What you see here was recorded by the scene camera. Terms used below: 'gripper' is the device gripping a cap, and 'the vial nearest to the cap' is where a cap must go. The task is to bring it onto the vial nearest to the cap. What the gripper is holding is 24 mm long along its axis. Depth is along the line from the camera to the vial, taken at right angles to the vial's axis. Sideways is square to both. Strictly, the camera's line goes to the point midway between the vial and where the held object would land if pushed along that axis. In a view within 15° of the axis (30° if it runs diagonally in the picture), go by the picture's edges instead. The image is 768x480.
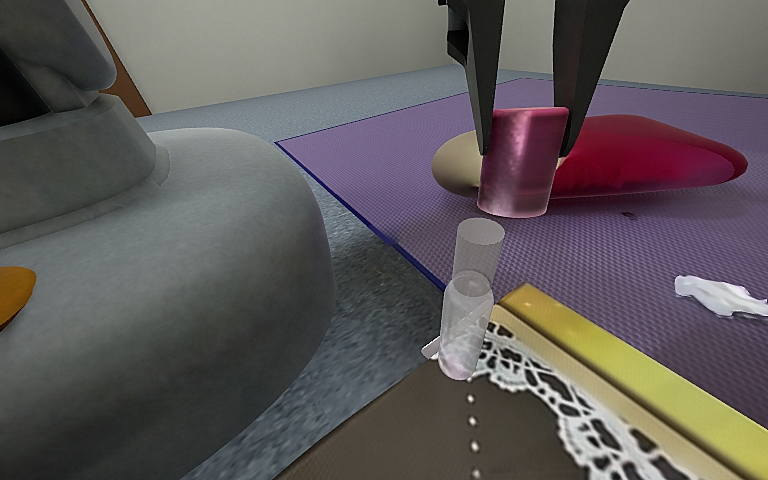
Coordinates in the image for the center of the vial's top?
(480, 230)
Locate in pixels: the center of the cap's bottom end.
(510, 206)
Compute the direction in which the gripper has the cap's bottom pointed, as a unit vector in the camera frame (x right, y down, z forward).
[0.04, 0.90, 0.44]
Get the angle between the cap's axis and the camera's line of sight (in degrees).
72.0
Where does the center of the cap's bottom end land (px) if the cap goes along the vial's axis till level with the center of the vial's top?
(505, 225)
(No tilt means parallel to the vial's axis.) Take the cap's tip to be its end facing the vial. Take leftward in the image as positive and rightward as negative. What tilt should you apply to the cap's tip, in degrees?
3.3°
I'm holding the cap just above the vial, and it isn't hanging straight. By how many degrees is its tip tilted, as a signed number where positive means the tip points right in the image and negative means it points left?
3.3°
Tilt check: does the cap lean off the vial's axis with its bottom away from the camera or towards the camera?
towards
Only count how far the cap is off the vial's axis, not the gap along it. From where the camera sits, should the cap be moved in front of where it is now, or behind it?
in front
